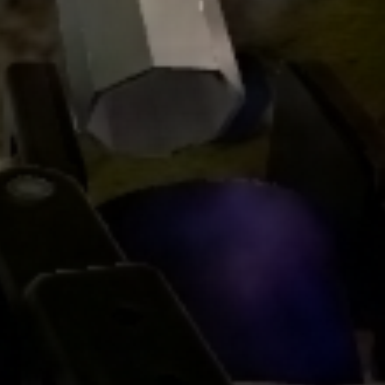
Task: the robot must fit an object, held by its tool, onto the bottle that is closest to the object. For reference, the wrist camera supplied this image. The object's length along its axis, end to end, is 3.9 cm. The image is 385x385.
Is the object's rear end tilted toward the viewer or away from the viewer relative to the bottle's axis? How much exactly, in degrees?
0 degrees
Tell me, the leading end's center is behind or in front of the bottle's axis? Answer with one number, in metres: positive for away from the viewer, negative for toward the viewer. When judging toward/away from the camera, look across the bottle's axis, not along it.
+0.0001
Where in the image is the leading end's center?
(193, 244)
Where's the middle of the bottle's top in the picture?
(161, 114)
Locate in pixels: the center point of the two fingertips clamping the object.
(160, 116)
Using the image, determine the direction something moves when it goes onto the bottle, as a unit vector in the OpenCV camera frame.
[-0.06, -0.79, 0.61]
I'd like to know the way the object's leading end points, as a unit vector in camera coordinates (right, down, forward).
[0.01, -0.81, 0.59]
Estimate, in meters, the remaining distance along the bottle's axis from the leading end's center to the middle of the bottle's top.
0.0208 m
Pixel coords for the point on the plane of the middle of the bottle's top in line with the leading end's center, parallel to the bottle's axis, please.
(164, 114)
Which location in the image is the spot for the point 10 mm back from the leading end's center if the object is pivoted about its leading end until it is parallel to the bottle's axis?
(208, 315)
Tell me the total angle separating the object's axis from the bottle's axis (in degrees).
4 degrees
